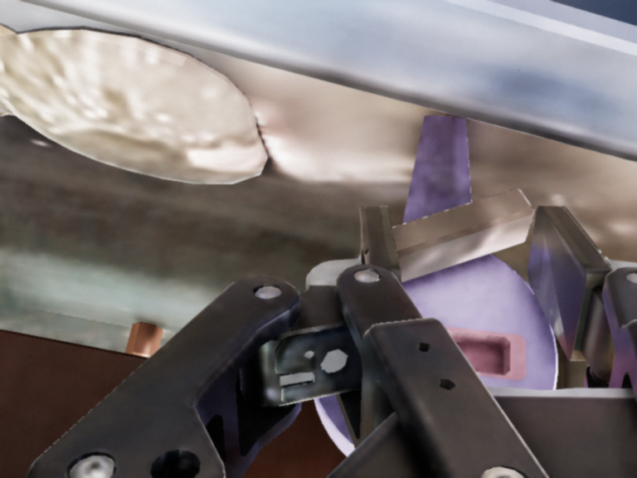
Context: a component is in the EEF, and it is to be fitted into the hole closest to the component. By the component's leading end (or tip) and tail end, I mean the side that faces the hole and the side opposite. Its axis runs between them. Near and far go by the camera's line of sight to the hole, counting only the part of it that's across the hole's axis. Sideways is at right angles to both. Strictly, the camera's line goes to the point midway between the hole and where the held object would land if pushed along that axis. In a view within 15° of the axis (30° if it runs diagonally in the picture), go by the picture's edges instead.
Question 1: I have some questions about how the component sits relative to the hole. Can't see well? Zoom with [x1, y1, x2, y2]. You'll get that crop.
[300, 160, 600, 460]
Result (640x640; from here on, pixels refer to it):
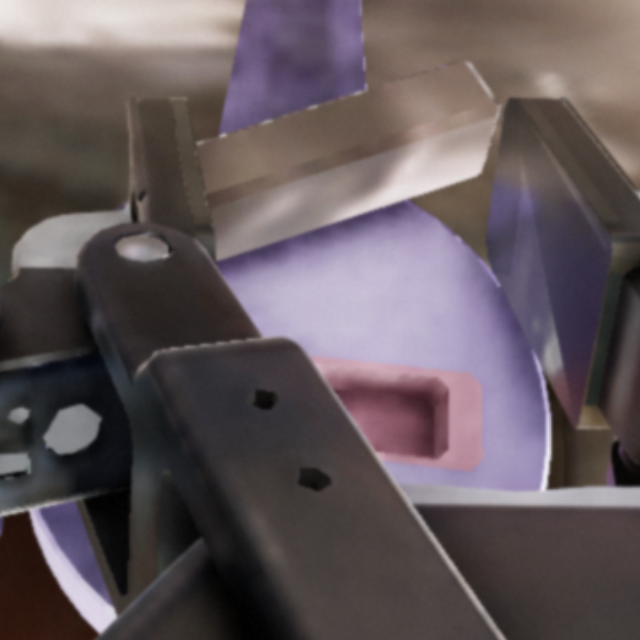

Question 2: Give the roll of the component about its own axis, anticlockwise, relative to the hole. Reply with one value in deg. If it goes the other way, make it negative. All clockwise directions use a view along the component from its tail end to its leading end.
28

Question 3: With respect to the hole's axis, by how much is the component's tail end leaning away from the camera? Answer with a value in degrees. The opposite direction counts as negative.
9

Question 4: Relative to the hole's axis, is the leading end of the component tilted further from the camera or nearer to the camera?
Nearer

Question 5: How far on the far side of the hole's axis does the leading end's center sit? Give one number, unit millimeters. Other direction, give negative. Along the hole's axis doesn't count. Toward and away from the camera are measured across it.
25

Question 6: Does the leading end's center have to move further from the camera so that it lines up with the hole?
No

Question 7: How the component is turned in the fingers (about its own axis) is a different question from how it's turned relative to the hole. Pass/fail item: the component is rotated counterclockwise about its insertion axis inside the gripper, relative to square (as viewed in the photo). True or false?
True

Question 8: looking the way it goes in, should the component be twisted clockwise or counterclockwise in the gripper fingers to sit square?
clockwise

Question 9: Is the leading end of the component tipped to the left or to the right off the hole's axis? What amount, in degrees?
3° right

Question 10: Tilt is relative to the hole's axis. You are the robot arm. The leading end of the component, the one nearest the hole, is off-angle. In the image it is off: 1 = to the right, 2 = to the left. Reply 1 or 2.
1
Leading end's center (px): (328, 195)
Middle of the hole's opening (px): (277, 399)
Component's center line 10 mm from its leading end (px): (338, 146)
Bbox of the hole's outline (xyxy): [105, 341, 449, 460]
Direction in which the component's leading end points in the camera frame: [0.04, 0.58, 0.81]
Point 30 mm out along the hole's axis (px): (307, 308)
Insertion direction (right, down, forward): [0.05, 0.44, 0.90]
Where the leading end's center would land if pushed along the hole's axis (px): (324, 208)
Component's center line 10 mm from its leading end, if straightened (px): (339, 159)
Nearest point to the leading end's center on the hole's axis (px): (280, 390)
